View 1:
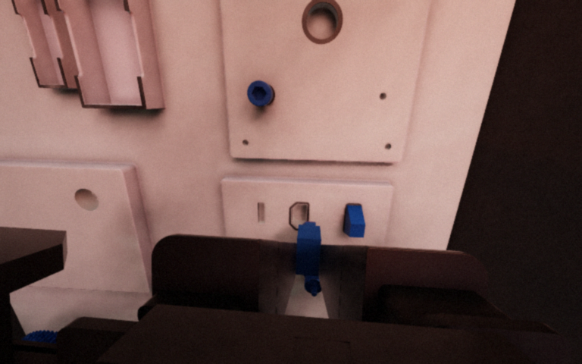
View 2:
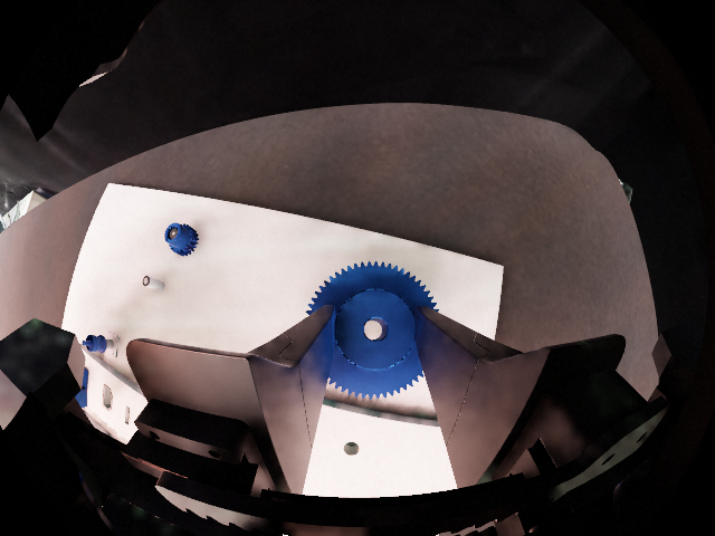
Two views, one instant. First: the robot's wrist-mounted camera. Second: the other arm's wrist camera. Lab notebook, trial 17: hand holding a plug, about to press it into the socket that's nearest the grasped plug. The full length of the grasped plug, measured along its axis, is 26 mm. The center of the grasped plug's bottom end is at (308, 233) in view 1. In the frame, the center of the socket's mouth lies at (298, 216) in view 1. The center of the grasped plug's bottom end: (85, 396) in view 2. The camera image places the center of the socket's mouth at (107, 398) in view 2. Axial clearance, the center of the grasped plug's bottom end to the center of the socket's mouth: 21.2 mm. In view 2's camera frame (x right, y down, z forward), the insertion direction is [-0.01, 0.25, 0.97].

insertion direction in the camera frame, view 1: [0.06, -0.33, 0.94]
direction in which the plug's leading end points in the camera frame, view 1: [0.08, -0.25, 0.97]
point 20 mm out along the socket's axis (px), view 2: (90, 401)
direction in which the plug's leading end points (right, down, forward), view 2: [-0.01, 0.17, 0.99]
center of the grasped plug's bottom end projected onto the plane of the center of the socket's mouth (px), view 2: (103, 394)
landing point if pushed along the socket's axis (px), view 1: (307, 217)
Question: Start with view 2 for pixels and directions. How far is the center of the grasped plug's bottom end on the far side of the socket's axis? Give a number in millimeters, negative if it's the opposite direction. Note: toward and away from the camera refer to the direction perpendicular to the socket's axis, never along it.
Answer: 5.0
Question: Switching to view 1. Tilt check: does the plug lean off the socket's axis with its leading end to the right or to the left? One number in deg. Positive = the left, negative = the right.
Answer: -1.3
